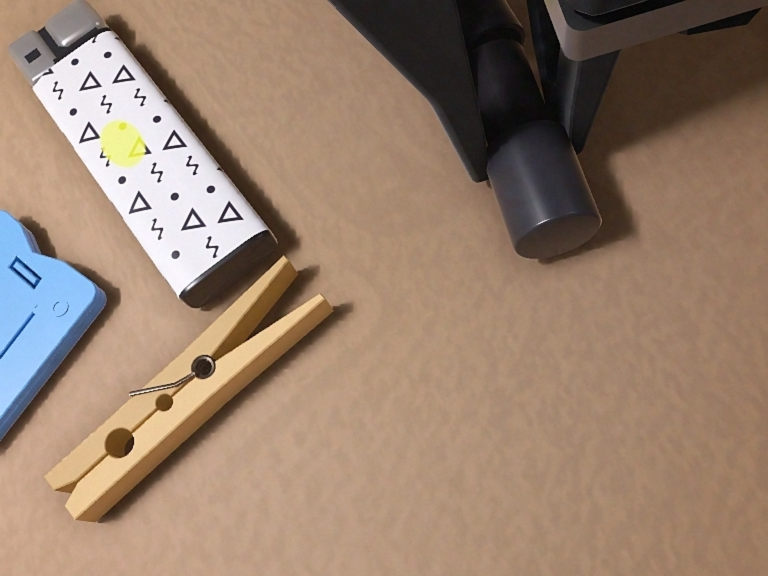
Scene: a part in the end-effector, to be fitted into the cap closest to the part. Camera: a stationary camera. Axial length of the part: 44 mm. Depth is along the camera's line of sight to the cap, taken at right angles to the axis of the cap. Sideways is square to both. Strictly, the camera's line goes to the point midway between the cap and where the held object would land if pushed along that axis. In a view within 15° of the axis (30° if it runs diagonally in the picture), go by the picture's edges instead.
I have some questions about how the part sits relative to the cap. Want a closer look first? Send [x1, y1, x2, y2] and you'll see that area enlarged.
[350, 0, 630, 280]
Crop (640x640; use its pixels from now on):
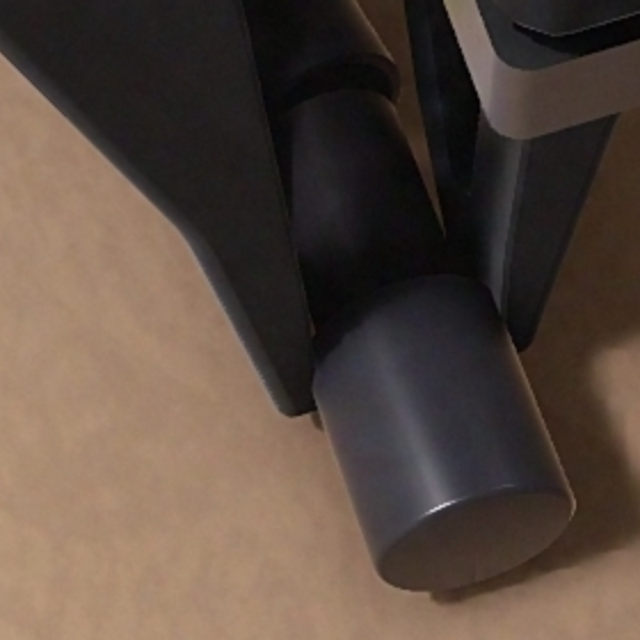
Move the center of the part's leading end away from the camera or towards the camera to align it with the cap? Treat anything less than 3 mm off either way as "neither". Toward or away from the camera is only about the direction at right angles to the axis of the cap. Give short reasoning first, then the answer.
Leading end at [326, 139], cap at [318, 125]
Gap along the axis ≈ 2.1 mm
Pushed straight in, it lands at [316, 123]
Its miss has a component of 2.5 px towards the camera
Scale that way ≈ 5.67 px/mm
Offset = 2.5 / 5.67 = 0.4 mm
Answer: neither
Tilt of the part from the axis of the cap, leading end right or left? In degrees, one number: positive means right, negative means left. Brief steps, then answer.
Leading end at [326, 139]
30 mm back along its center line: [426, 409]
If it were straight, that would be at [480, 394]
The difference has a component of 53.7 px left
At about 11.77 px/mm, that's 53.7 / 11.77 = 4.6 mm
Its tail end leans asin(4.6 / 30) = 9° that way, so its leading end points right
Answer: +9
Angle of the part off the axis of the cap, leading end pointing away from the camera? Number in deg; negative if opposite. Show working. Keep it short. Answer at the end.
If it were straight, the part would be seen about 59° from end-on
It's seen about 55° from end-on
Its tail end leans 59 - 55 = 4° towards the camera, so its leading end points away from the camera
Answer: +4
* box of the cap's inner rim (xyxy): [244, 63, 392, 183]
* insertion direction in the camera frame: [-0.40, -0.84, 0.36]
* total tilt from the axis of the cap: 10 degrees
